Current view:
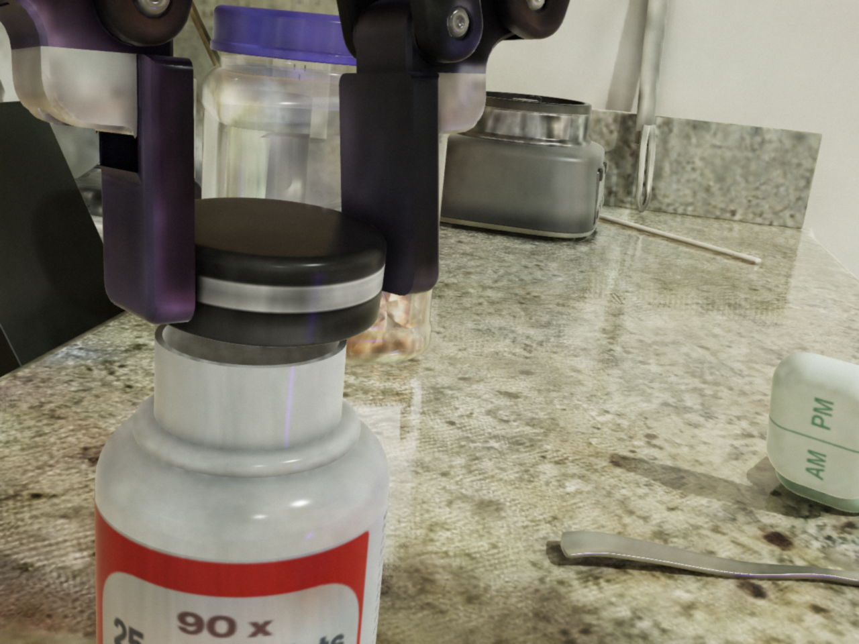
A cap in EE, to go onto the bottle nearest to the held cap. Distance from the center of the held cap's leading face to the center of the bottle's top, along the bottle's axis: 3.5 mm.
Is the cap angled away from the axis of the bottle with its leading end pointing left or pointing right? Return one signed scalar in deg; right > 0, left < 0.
-1
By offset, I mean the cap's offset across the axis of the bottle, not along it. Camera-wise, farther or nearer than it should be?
Farther
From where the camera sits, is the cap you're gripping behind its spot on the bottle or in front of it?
Behind
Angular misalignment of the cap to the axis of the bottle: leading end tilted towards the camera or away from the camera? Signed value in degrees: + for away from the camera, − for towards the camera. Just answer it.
3
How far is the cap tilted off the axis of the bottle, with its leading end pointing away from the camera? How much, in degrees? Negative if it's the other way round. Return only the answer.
3
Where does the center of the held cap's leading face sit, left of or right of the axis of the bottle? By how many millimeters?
1.8 mm right
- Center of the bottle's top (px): (252, 334)
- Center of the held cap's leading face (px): (264, 304)
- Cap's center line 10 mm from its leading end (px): (267, 249)
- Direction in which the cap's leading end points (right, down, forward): [-0.12, 0.93, 0.34]
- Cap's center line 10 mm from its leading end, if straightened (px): (266, 248)
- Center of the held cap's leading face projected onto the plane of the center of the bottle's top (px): (263, 323)
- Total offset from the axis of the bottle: 6.4 mm
